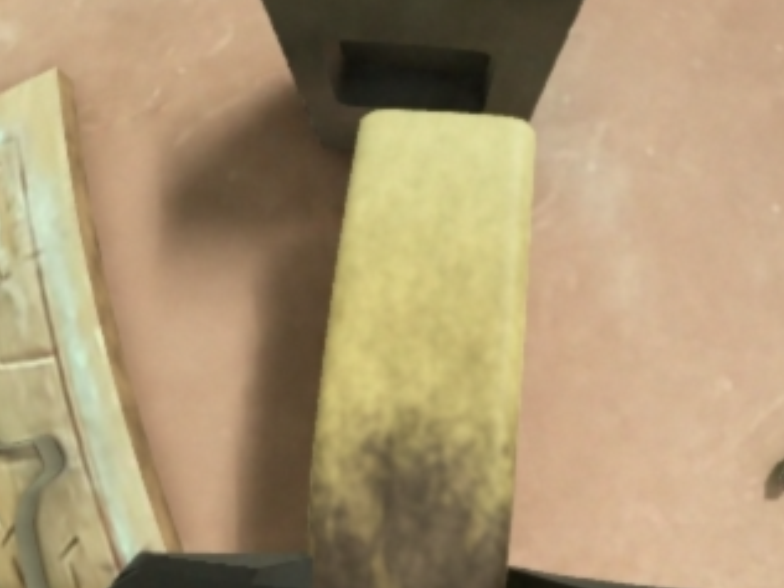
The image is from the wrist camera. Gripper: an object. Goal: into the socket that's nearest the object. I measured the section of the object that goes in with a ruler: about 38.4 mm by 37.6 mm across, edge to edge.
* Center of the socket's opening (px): (409, 80)
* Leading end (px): (452, 140)
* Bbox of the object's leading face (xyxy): [360, 105, 533, 171]
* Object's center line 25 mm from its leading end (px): (441, 245)
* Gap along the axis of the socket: 14.8 mm
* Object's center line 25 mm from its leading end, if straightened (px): (442, 246)
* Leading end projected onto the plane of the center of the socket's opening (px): (458, 82)
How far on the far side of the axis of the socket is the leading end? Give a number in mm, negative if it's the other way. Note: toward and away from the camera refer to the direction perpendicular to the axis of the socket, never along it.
-2.2
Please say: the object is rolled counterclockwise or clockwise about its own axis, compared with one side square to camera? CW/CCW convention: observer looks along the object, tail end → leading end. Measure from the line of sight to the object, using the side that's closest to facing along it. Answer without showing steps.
Counterclockwise
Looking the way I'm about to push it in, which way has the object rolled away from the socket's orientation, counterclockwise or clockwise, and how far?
Counterclockwise, 7°.
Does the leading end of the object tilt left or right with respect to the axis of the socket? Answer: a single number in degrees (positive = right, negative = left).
1
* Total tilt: 1 degree
